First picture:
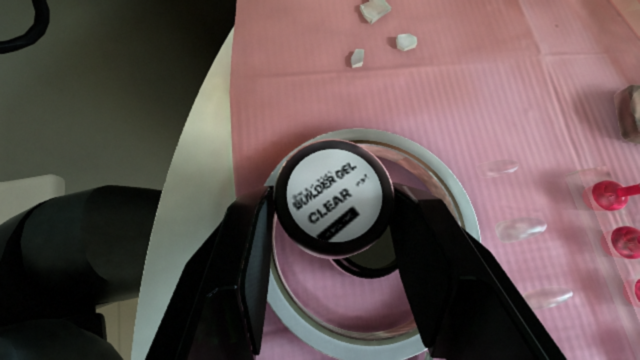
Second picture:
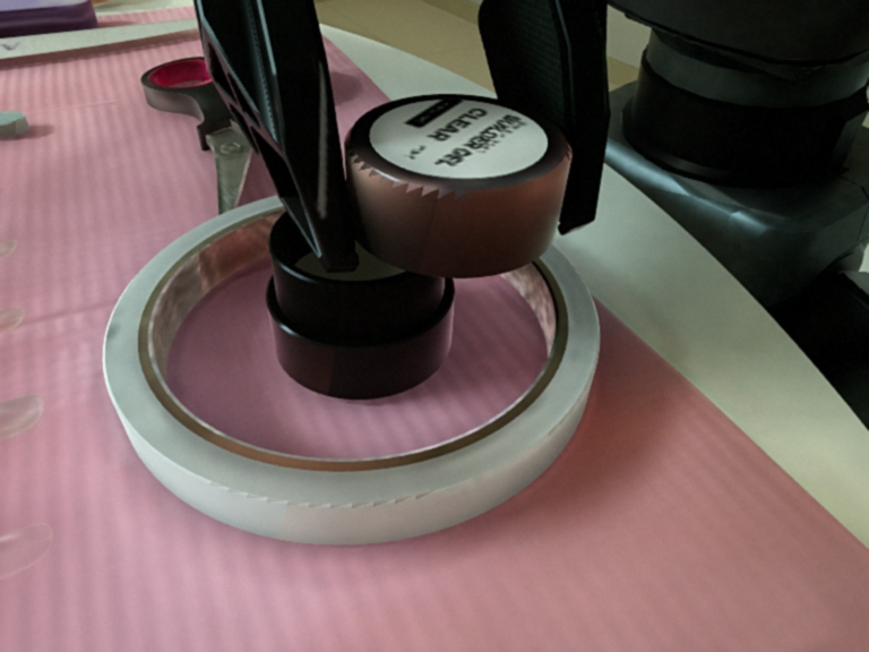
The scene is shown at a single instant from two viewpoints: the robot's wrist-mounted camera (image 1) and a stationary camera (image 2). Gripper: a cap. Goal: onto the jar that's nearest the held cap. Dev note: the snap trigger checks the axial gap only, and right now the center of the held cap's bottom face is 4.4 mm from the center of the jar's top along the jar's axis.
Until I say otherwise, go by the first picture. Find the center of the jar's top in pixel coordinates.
(374, 226)
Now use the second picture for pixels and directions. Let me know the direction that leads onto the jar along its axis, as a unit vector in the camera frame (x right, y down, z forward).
[-0.02, 0.75, 0.66]
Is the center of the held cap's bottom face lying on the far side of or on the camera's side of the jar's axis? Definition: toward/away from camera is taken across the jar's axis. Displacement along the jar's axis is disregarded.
Camera's side
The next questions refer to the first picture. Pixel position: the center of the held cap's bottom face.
(331, 204)
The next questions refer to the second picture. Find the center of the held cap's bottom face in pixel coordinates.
(452, 217)
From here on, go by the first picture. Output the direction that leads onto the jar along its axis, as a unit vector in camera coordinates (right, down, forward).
[-0.04, 0.28, 0.96]
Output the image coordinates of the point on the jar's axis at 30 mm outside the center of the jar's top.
(399, 211)
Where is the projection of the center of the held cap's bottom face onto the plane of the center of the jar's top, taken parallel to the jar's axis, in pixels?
(330, 206)
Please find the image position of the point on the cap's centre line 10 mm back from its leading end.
(333, 197)
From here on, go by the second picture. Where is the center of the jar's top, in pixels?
(358, 232)
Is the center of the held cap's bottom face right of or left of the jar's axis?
Right
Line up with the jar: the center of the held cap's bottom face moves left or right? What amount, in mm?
17.0 mm left
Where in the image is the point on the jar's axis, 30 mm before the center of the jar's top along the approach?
(347, 65)
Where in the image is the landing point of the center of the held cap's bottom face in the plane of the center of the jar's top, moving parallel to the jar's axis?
(451, 238)
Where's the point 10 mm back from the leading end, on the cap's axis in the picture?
(455, 166)
